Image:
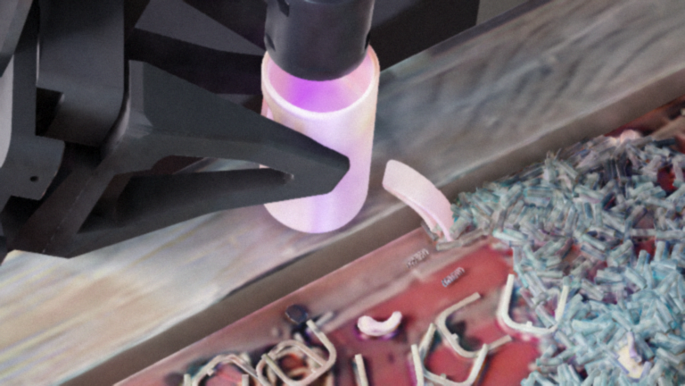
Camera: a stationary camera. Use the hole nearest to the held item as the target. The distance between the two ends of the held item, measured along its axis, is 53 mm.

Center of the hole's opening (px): (320, 68)
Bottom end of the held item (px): (316, 42)
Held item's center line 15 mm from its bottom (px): (320, 5)
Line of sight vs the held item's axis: 40°
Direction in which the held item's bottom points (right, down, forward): [-0.08, 0.58, 0.81]
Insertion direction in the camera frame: [-0.04, 0.54, 0.84]

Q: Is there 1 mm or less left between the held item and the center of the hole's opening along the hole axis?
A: No
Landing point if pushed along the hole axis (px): (315, 61)
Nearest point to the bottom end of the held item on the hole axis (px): (321, 49)

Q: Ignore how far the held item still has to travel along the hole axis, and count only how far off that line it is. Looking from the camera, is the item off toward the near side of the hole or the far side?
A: Far side

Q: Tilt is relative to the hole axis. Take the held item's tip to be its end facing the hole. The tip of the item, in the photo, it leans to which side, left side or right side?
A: left

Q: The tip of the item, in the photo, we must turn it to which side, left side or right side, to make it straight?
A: right

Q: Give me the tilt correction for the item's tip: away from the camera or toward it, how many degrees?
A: Away from the camera, 3°

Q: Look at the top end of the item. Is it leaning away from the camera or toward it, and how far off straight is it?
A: Away from the camera, 3 degrees
